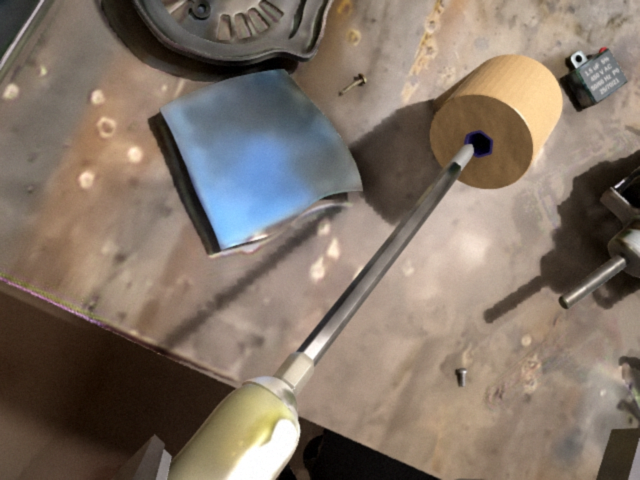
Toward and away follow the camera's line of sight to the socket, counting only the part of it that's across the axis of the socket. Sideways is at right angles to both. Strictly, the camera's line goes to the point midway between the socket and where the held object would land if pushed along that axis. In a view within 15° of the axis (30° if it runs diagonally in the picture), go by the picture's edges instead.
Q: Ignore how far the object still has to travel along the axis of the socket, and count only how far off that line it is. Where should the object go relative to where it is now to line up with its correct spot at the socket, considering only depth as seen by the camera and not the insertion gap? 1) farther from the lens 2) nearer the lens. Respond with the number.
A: 1

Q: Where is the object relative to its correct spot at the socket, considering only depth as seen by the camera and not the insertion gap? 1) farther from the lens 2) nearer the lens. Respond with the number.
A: 2

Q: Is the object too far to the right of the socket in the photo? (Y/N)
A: N

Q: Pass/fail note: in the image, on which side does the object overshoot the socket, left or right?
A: Left

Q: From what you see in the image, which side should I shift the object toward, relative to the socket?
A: The right
